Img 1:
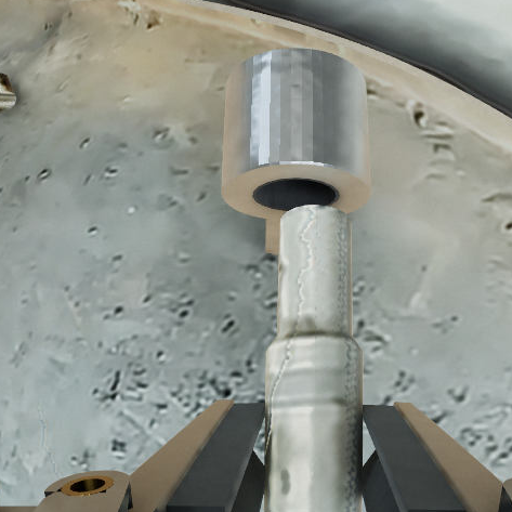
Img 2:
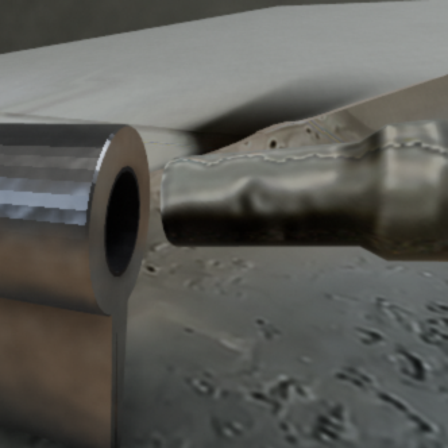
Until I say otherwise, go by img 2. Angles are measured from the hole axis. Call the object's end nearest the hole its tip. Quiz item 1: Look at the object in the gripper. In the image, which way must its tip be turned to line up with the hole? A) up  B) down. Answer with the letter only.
A

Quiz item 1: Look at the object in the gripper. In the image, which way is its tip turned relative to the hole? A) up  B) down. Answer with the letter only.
B

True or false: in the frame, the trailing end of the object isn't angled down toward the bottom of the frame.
True

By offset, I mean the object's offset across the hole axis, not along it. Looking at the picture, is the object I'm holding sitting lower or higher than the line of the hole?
higher

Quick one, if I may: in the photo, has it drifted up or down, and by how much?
Up, 4.7 mm

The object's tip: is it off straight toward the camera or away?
Away, by 3°.

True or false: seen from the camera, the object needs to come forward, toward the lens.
True

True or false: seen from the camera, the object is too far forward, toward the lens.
False
